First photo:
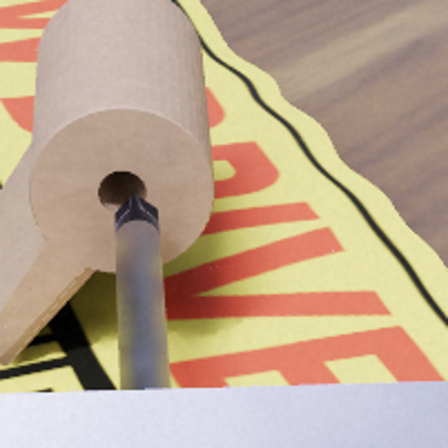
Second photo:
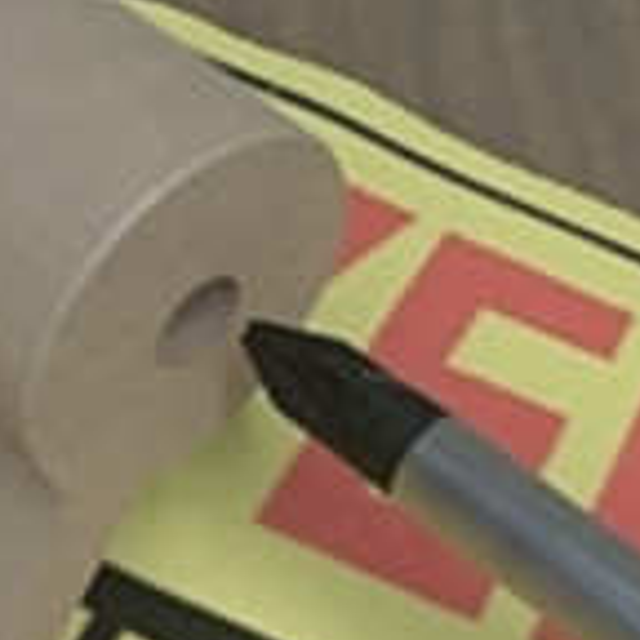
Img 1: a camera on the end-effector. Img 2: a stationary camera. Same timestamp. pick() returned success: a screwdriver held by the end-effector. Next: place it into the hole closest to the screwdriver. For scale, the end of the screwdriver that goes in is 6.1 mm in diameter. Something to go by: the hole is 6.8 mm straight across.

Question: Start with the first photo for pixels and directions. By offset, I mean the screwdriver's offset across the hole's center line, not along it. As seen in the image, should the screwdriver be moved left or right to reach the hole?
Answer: Left
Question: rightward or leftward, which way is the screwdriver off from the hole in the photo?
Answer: rightward
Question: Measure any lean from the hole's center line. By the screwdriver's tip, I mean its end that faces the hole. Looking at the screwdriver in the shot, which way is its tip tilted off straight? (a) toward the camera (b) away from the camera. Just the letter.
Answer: b
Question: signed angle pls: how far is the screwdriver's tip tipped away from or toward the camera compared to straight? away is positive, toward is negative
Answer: +3°
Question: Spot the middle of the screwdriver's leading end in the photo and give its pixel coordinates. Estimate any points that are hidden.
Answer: (135, 199)
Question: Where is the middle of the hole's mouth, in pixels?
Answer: (122, 192)
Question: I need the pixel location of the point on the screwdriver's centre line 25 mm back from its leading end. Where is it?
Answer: (138, 274)
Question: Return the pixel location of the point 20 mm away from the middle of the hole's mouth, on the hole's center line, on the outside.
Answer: (123, 259)
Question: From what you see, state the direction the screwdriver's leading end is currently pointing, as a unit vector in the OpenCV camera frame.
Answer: [-0.08, -0.43, 0.90]
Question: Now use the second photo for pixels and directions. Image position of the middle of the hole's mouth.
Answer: (198, 323)
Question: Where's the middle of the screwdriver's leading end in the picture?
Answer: (249, 329)
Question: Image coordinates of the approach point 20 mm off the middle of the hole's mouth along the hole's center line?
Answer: (447, 527)
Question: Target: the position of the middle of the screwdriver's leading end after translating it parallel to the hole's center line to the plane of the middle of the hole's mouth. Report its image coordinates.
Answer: (220, 306)
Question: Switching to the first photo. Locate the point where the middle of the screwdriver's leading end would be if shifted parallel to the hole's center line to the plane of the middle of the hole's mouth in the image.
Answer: (135, 191)
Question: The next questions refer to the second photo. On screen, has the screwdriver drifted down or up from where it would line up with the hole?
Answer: Up
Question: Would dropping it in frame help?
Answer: Yes
